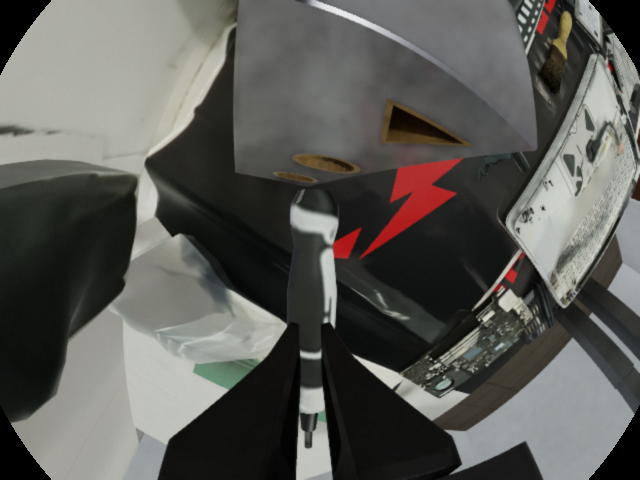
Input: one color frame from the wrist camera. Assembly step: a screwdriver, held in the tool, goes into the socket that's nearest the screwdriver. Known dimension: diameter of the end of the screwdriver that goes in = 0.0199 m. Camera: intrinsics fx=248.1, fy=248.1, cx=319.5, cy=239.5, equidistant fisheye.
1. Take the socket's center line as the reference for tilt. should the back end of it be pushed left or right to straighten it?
left
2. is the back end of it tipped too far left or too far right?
right
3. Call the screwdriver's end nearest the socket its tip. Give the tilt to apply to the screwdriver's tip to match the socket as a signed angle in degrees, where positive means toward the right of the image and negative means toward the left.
+9°
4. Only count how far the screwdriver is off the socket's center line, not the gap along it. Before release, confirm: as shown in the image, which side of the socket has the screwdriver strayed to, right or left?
Left
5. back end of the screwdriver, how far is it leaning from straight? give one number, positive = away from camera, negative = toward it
-4°
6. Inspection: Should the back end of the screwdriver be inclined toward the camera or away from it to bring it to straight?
The back end should be inclined 4° away from the camera.
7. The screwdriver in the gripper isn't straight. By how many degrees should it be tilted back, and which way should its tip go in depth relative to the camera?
4°, tip toward the camera
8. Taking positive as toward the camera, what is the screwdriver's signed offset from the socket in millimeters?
-7.0 mm
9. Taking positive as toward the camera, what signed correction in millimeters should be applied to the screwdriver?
+7.0 mm
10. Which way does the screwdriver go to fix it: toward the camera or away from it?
Toward the camera, 7.0 mm.
